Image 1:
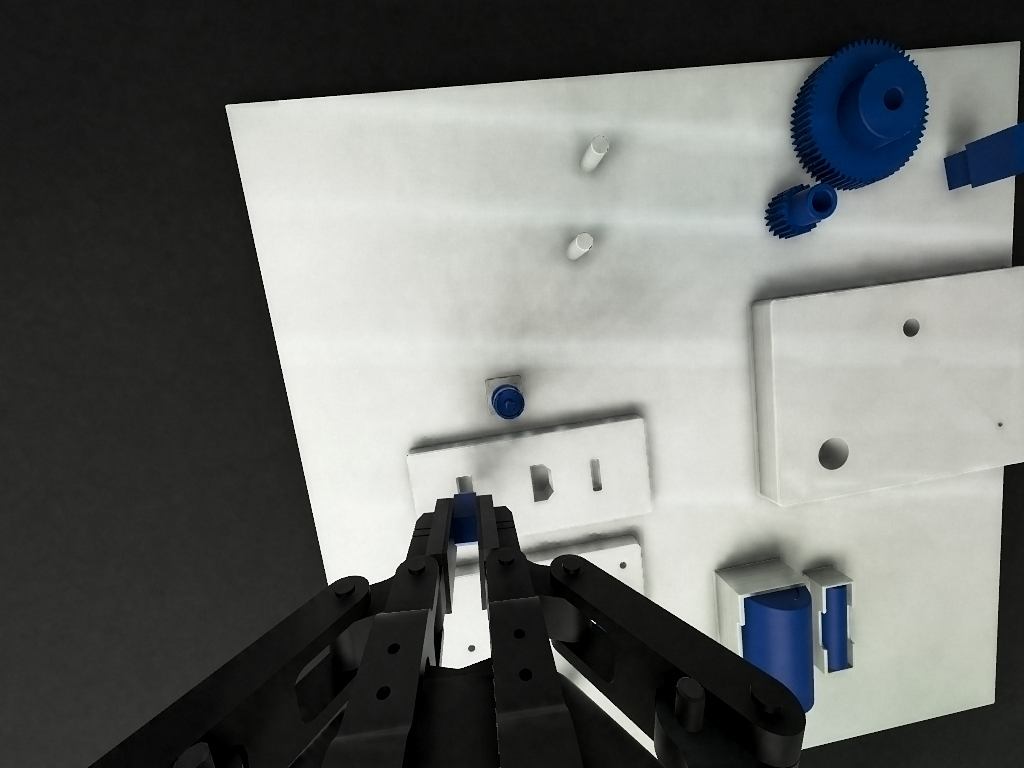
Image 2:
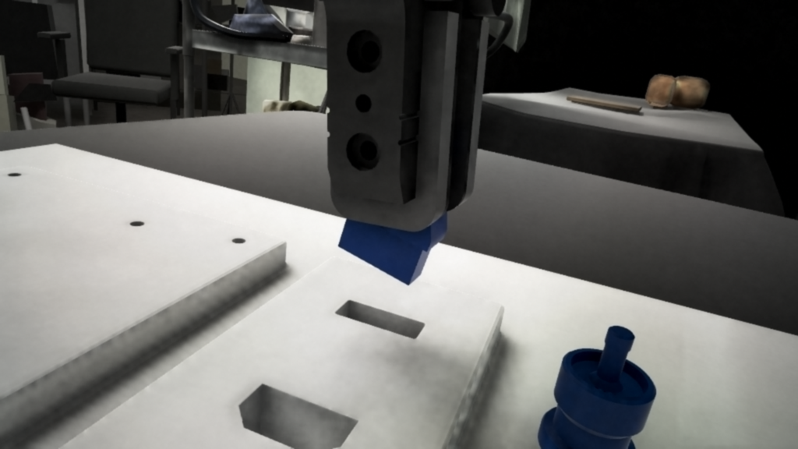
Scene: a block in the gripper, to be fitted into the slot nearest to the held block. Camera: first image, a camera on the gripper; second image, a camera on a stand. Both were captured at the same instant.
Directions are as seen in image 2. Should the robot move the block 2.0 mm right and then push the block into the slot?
Not yet. Swing the block's rear end 11 degrees left and 5 degrees away from the camera, pivoting on its leading end. Turn it 4 degrees counterclockwise, as seen from its rear end. Then make that move, and guide it straight in.
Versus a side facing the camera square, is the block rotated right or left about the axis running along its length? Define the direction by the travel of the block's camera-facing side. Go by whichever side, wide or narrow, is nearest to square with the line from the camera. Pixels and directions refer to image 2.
left
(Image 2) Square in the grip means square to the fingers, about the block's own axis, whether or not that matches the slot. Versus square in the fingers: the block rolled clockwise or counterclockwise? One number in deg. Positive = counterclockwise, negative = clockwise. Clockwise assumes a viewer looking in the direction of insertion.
1
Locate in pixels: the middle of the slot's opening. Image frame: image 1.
(466, 495)
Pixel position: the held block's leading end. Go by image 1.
(467, 512)
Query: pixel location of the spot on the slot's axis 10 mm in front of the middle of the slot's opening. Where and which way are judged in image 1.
(465, 504)
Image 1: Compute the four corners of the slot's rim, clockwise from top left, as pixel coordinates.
(455, 477), (471, 475), (477, 513), (461, 516)
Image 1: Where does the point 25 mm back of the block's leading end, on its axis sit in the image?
(465, 528)
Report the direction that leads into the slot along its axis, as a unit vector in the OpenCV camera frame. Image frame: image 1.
[-0.10, -0.12, 0.99]
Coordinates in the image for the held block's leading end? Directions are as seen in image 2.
(379, 260)
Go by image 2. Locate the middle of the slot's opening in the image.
(380, 318)
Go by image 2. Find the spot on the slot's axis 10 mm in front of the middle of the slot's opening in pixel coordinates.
(385, 278)
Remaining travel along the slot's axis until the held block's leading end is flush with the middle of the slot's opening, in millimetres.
13.9 mm
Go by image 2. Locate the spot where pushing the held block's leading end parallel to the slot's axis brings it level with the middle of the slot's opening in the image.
(372, 316)
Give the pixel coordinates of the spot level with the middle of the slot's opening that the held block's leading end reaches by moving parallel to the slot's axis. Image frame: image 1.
(467, 499)
